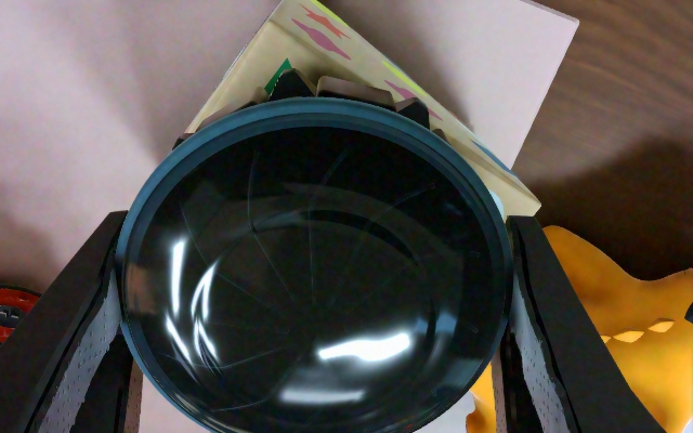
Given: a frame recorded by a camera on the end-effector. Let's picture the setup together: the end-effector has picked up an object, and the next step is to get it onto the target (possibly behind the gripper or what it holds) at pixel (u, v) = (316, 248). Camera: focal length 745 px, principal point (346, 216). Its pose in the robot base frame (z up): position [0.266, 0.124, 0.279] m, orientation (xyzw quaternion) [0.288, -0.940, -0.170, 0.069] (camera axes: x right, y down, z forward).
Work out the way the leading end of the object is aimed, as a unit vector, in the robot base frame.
[-0.01, -0.01, -1.00]

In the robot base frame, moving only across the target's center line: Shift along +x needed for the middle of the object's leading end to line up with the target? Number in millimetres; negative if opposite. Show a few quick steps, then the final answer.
Move right ≈ -0.5 mm, along [-0.84, -0.55, 0.00]
Move to the far side ≈ 5.3 mm, along [-0.55, 0.84, 0.00]
x: -0.5 × -0.84 + 5.3 × -0.55 = -2.5 mm
Answer: -2.5

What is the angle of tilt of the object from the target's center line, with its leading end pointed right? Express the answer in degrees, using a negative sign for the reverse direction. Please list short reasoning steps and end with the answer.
Leading end at (319, 231)
30 mm back along its center line: (314, 323)
If it were straight, that would be at (319, 322)
The difference has a component of 4.7 px left
At about 8.04 px/mm, that's 4.7 / 8.04 = 0.6 mm
Its back end leans asin(0.6 / 30) = 1° that way, so its leading end points right
Answer: +1

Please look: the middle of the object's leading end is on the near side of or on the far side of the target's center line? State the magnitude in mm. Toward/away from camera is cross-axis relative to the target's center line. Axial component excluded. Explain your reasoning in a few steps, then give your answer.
Leading end at (319, 231), target at (316, 248)
Gap along the axis ≈ 5.4 mm
Pushed straight on, it lands at (319, 219)
Its miss has a component of 28.9 px to the near side
Scale that way ≈ 5.44 px/mm
Offset = 28.9 / 5.44 = 5.3 mm
Answer: near side, 5.3 mm
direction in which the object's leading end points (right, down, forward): [-0.01, -0.36, 0.93]
